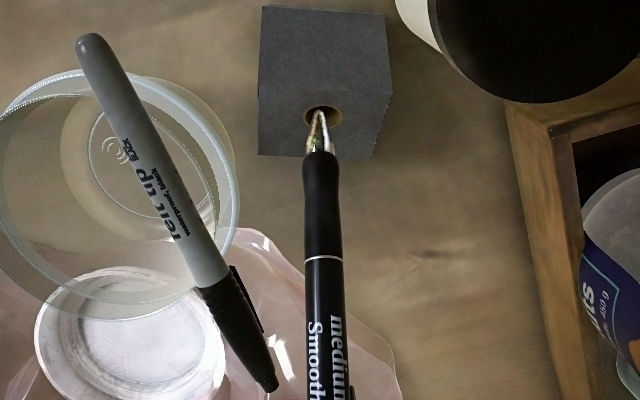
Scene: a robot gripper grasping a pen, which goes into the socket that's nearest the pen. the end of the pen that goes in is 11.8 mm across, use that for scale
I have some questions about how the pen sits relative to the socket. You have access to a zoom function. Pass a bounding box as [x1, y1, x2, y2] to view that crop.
[170, 0, 390, 220]
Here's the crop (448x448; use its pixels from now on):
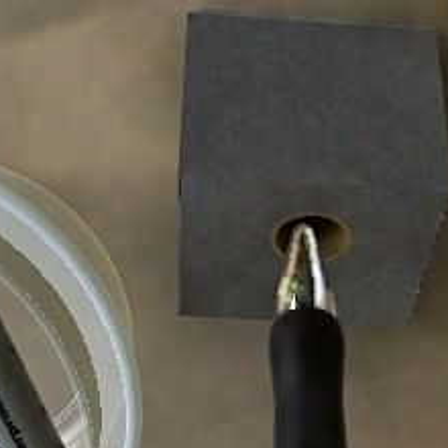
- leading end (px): (302, 228)
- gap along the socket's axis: 8 mm
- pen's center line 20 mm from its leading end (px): (306, 335)
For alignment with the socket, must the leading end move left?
no
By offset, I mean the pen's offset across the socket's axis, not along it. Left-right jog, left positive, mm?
-1 mm
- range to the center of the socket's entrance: 18.8 cm
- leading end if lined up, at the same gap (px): (311, 276)
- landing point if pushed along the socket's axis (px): (301, 189)
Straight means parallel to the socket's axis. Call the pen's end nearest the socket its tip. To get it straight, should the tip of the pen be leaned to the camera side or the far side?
Lean it 3° to the far side.
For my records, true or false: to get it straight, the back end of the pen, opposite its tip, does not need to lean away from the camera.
True
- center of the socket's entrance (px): (310, 239)
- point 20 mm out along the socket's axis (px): (312, 333)
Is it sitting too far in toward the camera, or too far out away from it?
Too far in toward the camera
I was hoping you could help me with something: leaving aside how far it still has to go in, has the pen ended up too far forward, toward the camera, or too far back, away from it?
forward
